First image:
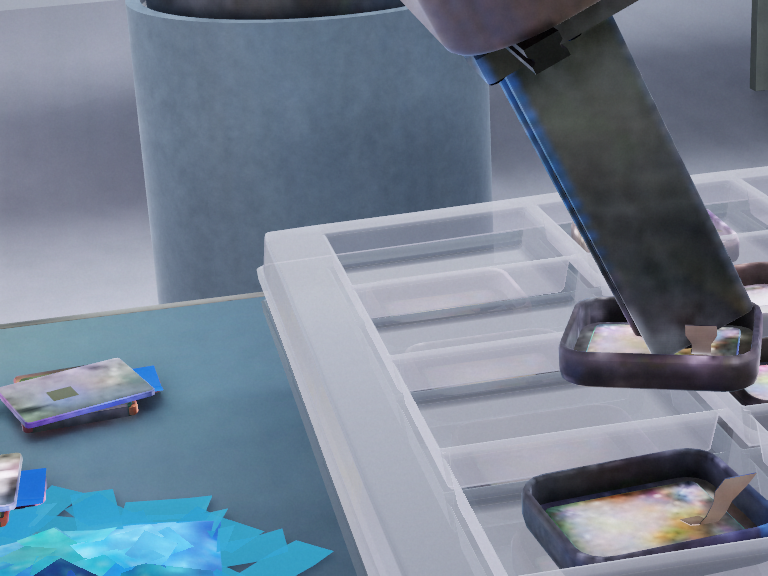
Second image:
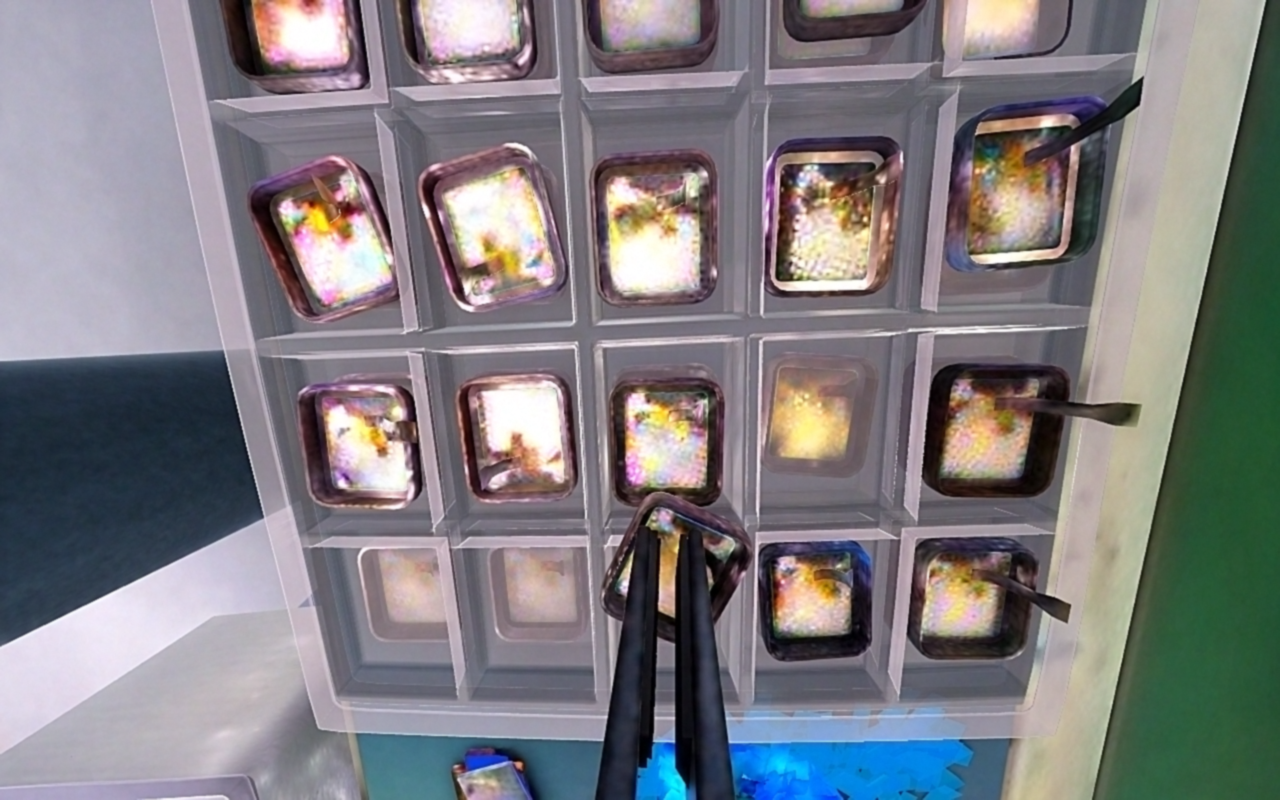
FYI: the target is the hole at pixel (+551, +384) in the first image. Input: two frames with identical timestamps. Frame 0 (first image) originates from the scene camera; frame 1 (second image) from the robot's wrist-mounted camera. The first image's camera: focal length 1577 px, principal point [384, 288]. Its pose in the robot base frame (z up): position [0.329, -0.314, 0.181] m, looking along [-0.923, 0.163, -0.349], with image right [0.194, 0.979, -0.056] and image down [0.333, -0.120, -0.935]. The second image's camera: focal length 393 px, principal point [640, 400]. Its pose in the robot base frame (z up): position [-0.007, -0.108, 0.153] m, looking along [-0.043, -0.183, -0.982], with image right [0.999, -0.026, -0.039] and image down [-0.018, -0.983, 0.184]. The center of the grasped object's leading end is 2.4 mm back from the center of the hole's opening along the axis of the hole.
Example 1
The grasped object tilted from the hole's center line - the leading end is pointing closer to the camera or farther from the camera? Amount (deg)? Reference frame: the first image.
1 degree closer

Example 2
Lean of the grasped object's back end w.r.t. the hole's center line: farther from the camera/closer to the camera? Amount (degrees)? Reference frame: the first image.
1 degree farther

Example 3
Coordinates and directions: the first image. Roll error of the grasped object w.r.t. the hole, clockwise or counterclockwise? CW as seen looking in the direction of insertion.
Clockwise

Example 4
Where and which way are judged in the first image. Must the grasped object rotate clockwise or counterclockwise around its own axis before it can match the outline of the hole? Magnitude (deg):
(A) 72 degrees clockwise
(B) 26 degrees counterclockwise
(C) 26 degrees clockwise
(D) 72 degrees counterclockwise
B

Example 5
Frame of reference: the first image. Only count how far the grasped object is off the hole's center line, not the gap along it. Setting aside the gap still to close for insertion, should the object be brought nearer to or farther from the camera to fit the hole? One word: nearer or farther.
nearer

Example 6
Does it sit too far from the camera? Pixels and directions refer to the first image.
Yes.

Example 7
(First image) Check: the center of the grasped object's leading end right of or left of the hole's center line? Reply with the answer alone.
Right

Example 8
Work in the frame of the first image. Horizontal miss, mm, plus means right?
26 mm

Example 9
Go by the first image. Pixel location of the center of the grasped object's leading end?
[662, 360]

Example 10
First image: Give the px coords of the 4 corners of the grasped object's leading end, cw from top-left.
[579, 328], [762, 333], [756, 396], [556, 388]

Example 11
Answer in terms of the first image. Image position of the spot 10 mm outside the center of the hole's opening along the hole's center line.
[550, 345]

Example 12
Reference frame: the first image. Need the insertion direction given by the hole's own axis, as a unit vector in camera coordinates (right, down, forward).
[0.06, 0.94, 0.35]

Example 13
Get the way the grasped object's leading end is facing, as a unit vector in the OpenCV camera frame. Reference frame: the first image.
[0.07, 0.94, 0.33]

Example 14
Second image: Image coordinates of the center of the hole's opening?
[673, 626]

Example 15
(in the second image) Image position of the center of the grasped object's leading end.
[673, 561]

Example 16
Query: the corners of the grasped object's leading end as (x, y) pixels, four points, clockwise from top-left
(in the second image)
[649, 483], [755, 530], [695, 634], [596, 590]

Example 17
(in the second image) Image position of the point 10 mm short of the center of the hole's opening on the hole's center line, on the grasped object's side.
[675, 648]

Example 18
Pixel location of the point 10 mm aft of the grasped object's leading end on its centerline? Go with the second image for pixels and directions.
[674, 580]

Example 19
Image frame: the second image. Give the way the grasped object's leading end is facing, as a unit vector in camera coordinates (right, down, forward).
[0.06, -0.19, 0.98]

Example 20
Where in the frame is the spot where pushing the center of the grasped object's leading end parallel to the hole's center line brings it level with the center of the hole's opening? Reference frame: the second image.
[673, 557]

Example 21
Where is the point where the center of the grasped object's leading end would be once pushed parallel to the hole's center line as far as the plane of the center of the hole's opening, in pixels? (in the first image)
[662, 369]
